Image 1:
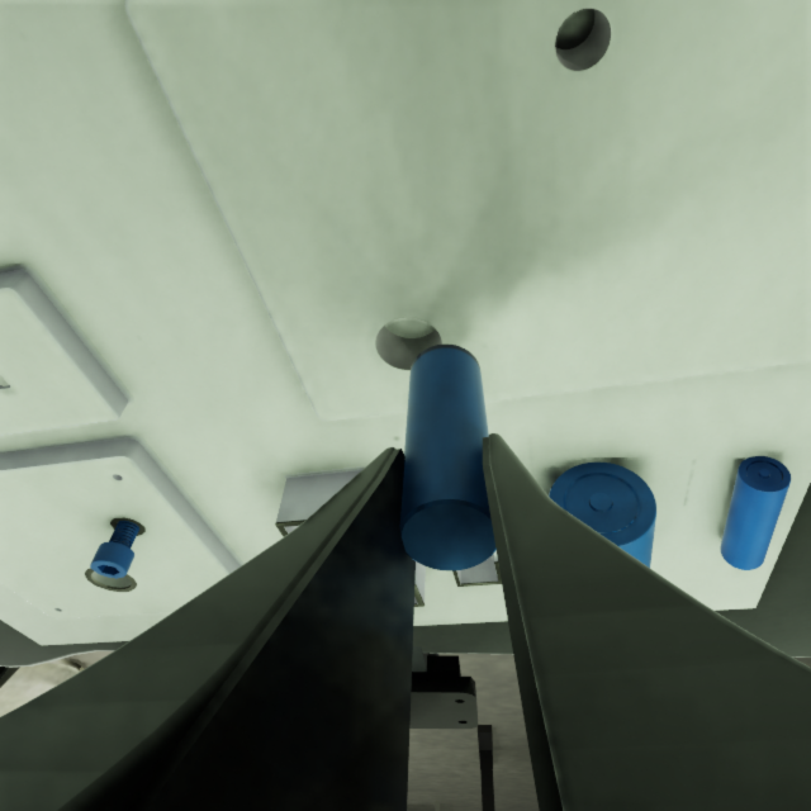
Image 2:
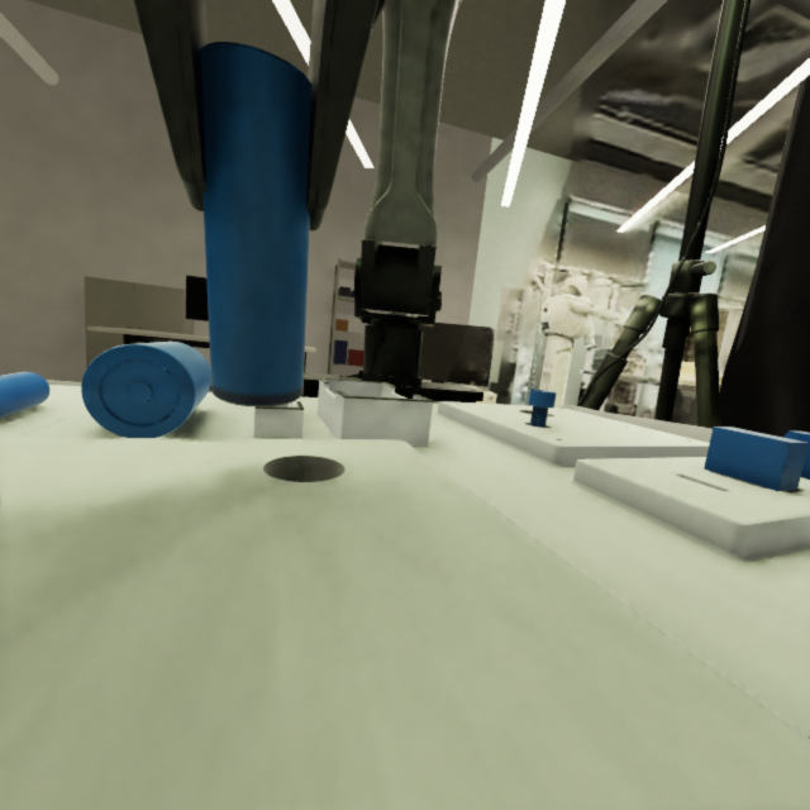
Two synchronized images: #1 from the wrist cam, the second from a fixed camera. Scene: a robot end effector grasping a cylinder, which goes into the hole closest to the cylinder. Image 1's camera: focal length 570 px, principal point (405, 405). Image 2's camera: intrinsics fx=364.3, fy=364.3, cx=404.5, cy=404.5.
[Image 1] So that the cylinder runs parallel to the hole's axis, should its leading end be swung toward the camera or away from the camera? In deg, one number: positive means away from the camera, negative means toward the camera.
-10.5

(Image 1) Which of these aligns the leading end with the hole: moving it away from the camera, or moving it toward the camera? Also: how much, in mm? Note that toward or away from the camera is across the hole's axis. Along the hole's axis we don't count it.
4.8 mm away

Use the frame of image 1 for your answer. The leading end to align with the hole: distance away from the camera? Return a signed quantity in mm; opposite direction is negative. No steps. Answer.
4.8

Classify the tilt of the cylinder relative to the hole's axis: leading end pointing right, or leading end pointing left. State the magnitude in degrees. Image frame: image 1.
0.2° right

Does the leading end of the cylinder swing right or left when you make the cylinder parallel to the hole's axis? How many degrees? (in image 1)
0.2° left
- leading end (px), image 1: (445, 374)
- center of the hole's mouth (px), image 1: (408, 345)
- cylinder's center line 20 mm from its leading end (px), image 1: (446, 426)
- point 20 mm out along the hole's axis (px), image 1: (404, 400)
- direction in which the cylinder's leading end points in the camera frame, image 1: [0.05, -0.56, 0.82]
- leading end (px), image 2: (259, 393)
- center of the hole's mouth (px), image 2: (305, 467)
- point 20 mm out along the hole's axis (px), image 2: (311, 374)
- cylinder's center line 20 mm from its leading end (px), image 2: (259, 284)
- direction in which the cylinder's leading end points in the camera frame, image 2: [-0.13, 0.94, 0.32]
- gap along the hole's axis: 16.0 mm
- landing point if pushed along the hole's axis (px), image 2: (255, 472)
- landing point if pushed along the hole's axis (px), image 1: (445, 331)
